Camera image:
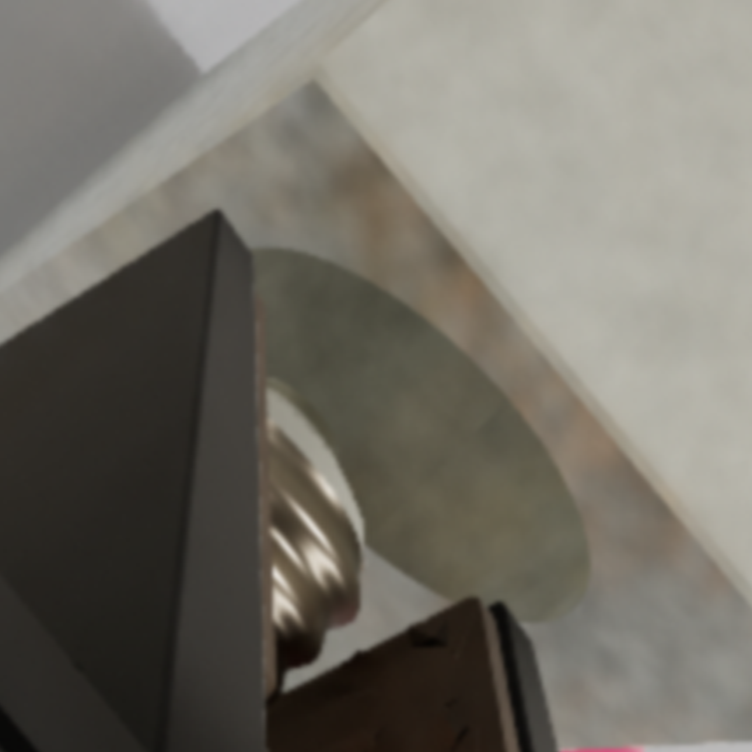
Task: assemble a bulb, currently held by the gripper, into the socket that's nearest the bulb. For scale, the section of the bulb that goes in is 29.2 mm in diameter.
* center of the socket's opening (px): (390, 441)
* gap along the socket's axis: 3.1 mm
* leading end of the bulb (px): (305, 410)
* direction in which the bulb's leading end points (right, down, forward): [0.70, -0.68, 0.23]

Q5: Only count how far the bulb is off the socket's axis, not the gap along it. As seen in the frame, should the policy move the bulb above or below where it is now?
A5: Below
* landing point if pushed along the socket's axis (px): (334, 382)

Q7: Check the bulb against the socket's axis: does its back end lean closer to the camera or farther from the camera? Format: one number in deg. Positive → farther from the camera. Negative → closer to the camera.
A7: 5
